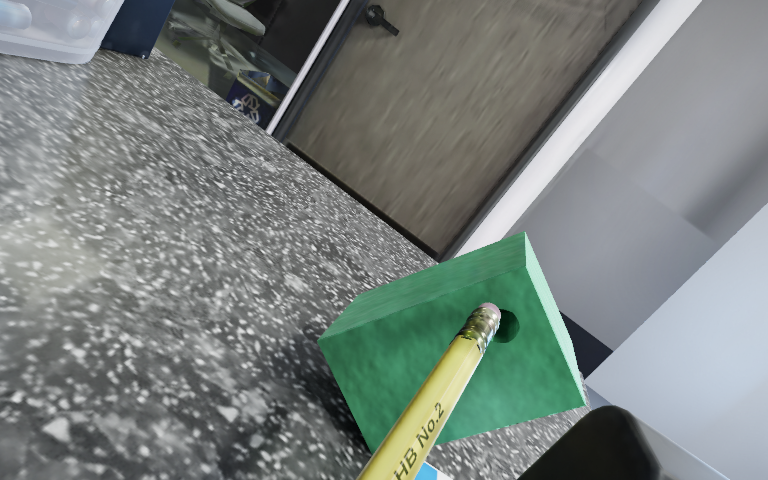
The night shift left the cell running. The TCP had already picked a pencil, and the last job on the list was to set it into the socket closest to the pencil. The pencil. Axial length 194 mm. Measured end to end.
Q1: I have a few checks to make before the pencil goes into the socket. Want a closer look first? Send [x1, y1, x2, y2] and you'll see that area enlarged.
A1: [430, 250, 580, 400]
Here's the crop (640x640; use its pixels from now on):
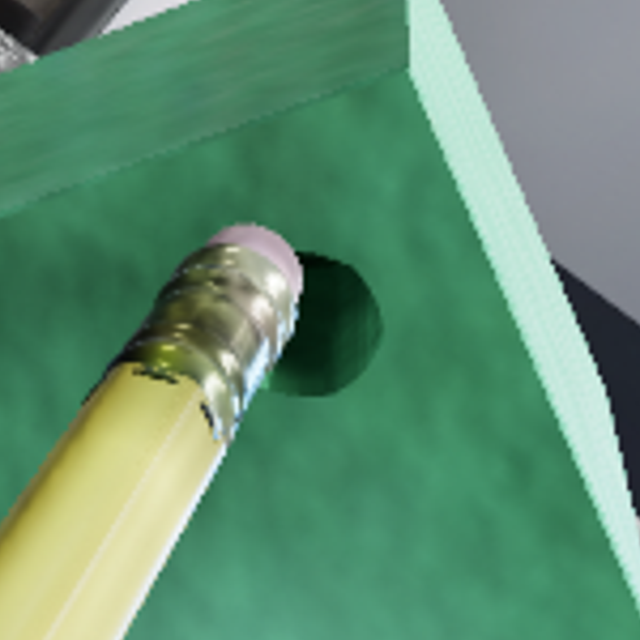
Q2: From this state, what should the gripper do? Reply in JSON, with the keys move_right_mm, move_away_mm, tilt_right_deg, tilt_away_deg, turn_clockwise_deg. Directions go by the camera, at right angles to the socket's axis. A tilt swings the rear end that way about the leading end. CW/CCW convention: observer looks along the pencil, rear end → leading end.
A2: {"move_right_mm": 3.1, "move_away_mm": 4.9, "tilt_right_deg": 11, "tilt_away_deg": -6, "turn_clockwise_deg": 0}
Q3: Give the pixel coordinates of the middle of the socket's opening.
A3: [300, 324]
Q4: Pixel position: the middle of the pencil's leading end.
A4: [254, 267]
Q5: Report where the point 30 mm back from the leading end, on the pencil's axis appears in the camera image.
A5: [90, 527]
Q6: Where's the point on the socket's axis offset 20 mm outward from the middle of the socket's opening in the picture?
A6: [287, 468]
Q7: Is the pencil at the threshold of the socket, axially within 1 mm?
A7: No
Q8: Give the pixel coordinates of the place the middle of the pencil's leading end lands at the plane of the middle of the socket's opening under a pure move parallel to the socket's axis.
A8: [257, 242]
